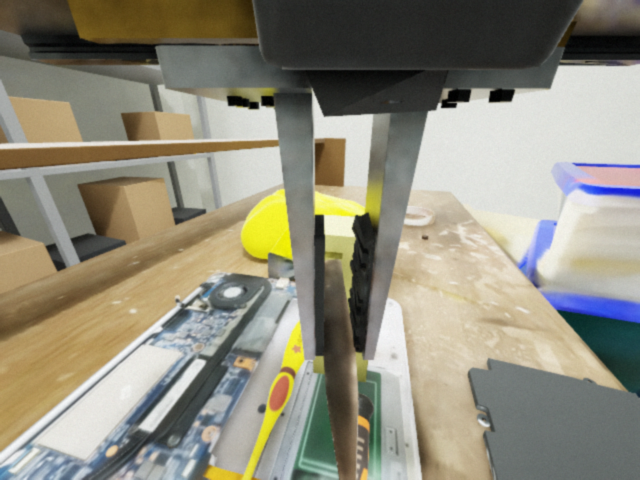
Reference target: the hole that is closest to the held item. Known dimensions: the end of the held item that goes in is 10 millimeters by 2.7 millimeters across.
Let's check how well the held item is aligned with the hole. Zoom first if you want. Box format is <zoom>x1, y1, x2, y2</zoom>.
<zoom>270, 220, 370, 320</zoom>
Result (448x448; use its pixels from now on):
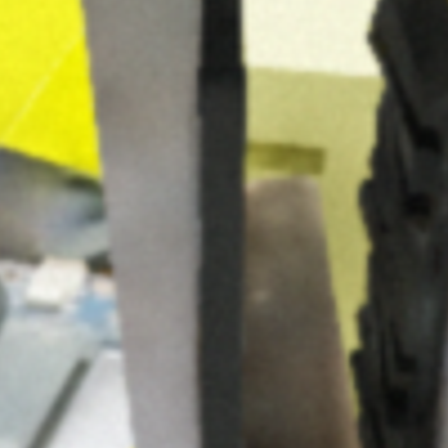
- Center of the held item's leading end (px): [280, 184]
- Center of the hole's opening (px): [282, 157]
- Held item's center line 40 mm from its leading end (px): [295, 390]
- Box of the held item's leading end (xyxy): [245, 174, 315, 193]
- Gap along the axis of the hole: 4.4 mm
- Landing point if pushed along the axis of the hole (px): [286, 169]
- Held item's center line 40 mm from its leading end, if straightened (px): [210, 370]
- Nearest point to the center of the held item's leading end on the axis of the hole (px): [276, 172]
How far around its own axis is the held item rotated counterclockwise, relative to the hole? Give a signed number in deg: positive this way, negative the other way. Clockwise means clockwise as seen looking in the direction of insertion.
5
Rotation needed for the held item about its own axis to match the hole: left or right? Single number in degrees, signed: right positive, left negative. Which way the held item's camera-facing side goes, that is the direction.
5
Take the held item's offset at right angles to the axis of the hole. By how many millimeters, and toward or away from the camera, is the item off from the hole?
1.4 mm away from the camera.
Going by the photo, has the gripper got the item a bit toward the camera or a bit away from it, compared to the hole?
A bit away from the camera, 1.4 mm.
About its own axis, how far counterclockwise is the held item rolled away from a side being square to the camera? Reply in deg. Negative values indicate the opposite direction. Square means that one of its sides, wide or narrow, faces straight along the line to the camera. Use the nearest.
0
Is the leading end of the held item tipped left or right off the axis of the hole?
Left
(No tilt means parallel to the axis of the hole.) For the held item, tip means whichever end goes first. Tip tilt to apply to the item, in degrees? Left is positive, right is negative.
-12°
